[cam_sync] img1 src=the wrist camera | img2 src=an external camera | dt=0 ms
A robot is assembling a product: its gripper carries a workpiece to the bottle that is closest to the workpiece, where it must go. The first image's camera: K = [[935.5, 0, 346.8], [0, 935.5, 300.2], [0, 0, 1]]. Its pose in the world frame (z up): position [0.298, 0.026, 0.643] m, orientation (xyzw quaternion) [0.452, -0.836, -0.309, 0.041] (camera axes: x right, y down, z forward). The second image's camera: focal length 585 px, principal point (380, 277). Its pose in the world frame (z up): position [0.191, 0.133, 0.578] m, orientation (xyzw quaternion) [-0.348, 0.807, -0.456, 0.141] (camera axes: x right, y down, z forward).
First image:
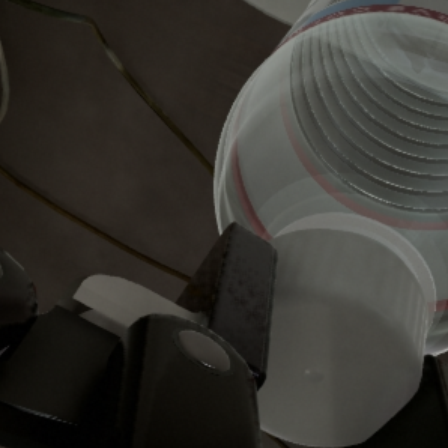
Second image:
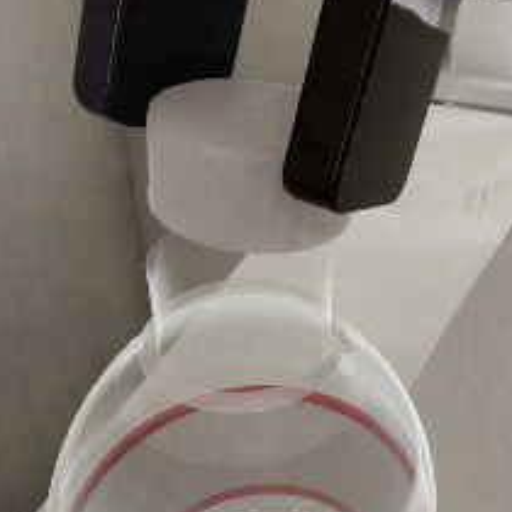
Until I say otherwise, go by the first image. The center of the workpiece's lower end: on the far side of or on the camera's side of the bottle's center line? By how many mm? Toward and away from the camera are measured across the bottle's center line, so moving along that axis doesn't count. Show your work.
The first image: leading end at (328, 314), bottle at (344, 297)
The second image: leading end at (253, 200), bottle at (246, 331)
Let g be the gap along the axis, d the offset away from the first image's camera, and s the offset to the right in the first image
s ≈ -1.3 mm
In the first image it looks 3.0 mm out along the axis: 0.59 g + 0.81 d + 0.01 s = 3.0
In the second image it looks 18.2 mm out along the axis: 0.78 g - 0.58 d - 0.22 s = 18.2
Solving: g = 16.7 mm, d = -8.4 mm
So: camera's side, 8.4 mm
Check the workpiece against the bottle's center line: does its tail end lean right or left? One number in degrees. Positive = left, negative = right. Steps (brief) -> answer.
Leading end at (328, 314)
10 mm back along its center line: (317, 360)
If it were straight, that would be at (310, 358)
The difference has a component of 7.1 px right
At about 7.78 px/mm, that's 7.1 / 7.78 = 0.9 mm
Its tail end leans asin(0.9 / 10) = 5° that way, so its leading end points left
So: -5
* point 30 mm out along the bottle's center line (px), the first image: (295, 423)
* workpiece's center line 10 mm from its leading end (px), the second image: (258, 132)
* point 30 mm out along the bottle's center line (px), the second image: (237, 127)
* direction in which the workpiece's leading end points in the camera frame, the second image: [-0.18, 0.82, 0.55]
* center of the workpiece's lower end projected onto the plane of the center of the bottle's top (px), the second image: (257, 297)
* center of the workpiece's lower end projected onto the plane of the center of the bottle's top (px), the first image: (353, 252)
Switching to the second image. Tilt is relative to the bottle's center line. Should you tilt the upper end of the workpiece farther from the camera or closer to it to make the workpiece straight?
farther
